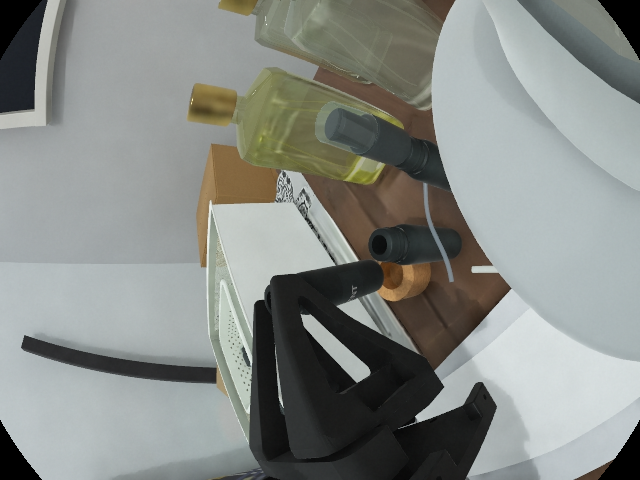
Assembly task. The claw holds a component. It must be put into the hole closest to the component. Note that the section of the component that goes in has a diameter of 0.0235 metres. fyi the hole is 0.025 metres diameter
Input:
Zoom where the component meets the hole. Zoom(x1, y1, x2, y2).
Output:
zoom(270, 210, 440, 380)
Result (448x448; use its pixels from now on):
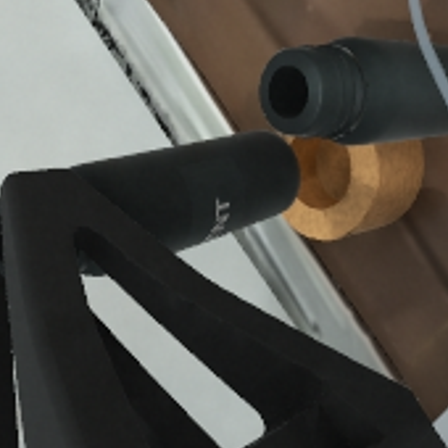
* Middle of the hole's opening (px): (317, 167)
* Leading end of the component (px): (267, 172)
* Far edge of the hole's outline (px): (286, 171)
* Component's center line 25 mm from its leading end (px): (206, 189)
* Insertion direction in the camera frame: [0.82, 0.01, 0.57]
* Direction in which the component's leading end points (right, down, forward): [0.74, -0.06, 0.67]
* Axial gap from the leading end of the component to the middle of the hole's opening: 23.4 mm
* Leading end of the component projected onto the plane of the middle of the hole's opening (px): (322, 165)
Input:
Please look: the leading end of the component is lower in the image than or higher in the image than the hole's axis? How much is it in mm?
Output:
0.6 mm higher
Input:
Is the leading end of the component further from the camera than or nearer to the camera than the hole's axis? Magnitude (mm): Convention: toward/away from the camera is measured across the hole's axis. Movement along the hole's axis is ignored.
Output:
1.8 mm nearer
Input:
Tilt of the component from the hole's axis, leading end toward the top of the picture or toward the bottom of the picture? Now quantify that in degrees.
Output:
5° up
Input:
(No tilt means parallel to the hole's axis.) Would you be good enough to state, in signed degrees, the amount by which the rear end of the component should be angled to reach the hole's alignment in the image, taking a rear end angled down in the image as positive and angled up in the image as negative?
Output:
-5°
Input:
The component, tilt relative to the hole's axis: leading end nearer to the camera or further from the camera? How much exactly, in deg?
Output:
7° further
